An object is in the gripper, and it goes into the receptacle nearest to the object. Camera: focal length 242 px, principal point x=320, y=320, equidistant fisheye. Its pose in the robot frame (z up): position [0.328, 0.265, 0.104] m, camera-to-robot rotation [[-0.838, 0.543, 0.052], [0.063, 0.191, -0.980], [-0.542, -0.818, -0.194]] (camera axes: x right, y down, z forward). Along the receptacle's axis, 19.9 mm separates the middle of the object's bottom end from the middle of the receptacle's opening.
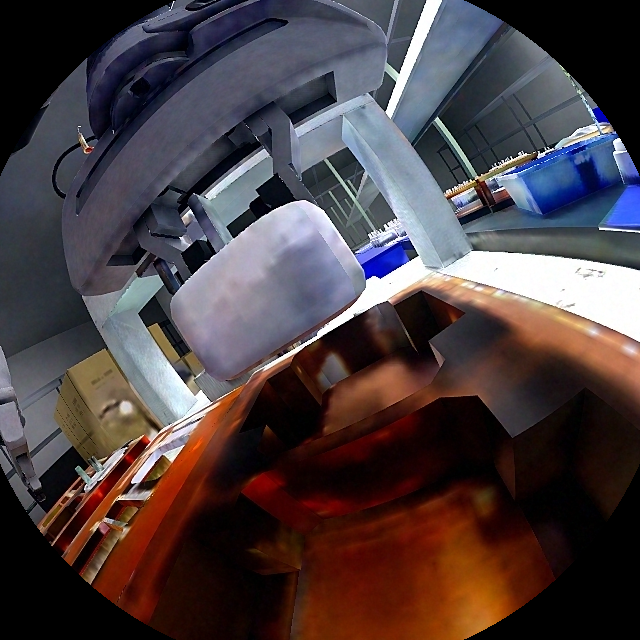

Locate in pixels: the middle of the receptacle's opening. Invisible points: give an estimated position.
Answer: x=340, y=357

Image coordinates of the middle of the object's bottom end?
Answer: x=305, y=321

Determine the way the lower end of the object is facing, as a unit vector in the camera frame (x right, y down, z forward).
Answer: [0.55, 0.83, 0.12]

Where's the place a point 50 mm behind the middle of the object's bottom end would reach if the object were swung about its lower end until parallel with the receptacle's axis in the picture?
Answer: x=235, y=216

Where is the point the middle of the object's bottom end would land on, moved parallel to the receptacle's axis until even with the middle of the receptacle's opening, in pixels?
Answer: x=332, y=360

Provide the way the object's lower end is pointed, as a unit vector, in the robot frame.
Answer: [0.00, 0.07, -1.00]

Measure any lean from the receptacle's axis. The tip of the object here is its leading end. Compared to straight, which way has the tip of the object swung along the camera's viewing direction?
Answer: Toward the camera

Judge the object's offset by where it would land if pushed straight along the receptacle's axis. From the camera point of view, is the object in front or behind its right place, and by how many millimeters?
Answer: Behind, 2.3 mm

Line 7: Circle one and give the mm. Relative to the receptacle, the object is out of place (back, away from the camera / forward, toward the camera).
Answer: Back, away from the camera, 2.3 mm

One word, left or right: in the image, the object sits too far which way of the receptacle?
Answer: left

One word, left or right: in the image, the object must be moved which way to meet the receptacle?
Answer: right

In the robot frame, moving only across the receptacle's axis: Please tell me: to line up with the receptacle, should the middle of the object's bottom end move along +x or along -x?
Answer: -x

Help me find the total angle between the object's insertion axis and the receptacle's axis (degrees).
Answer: 4 degrees

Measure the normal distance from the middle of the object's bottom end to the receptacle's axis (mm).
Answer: 4.1 mm
